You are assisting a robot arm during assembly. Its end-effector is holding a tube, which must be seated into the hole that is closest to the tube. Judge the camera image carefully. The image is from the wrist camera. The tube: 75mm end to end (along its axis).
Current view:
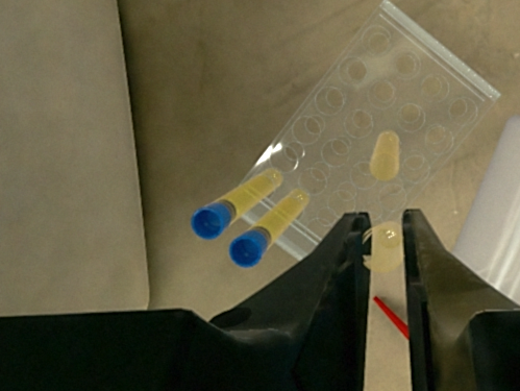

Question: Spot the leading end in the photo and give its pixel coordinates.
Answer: [390, 235]

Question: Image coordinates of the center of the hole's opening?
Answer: [392, 197]

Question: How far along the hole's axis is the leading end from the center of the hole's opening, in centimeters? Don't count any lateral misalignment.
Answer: Unclear when looking along the axis: about 4.6 to 7.3 cm. A look from the side would settle it.

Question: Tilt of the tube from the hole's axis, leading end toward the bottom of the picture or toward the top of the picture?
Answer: Down

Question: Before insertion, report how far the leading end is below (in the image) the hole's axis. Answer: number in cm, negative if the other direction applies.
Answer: 0.2

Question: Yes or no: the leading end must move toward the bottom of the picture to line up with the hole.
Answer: No

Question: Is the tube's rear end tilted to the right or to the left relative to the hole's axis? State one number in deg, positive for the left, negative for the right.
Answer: 1
